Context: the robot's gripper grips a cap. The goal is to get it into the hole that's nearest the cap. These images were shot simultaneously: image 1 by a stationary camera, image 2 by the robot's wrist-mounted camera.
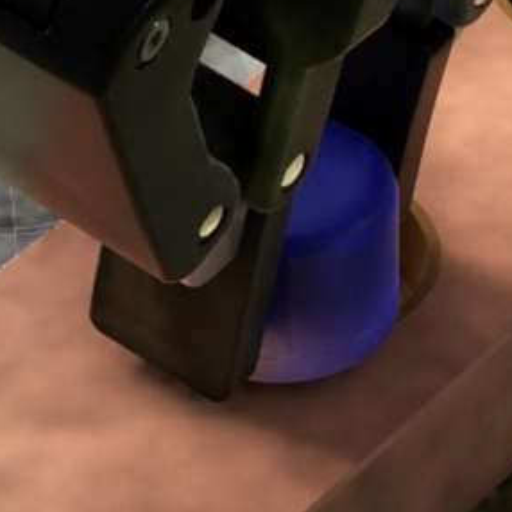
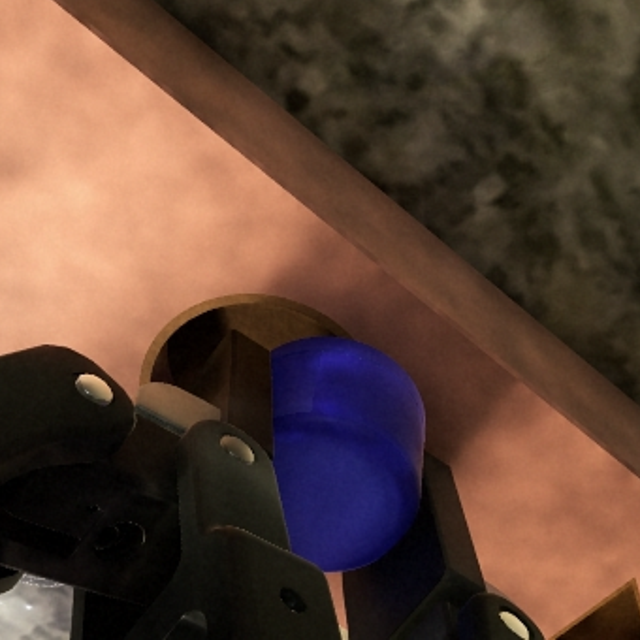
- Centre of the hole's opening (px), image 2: [259, 401]
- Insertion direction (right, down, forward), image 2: [0.10, -0.44, 0.89]
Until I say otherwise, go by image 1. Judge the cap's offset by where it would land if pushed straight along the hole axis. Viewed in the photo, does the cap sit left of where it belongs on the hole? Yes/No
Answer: Yes
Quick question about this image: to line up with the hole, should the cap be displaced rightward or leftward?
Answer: It should be displaced rightward.
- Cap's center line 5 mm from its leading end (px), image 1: [279, 275]
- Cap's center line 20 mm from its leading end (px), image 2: [316, 496]
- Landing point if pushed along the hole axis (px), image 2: [330, 415]
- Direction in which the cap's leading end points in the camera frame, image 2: [0.10, -0.45, 0.89]
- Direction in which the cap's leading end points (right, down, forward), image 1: [0.03, 0.80, 0.61]
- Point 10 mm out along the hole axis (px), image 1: [291, 191]
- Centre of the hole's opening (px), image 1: [290, 250]
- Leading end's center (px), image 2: [329, 417]
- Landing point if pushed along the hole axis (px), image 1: [279, 308]
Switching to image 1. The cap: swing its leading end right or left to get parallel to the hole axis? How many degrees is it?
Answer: Left, 1°
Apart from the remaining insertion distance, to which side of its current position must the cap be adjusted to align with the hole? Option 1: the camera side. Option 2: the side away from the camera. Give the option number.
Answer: 2
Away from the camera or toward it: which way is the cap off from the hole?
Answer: toward
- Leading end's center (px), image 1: [279, 304]
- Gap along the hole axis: 1 mm
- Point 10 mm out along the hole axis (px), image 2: [249, 437]
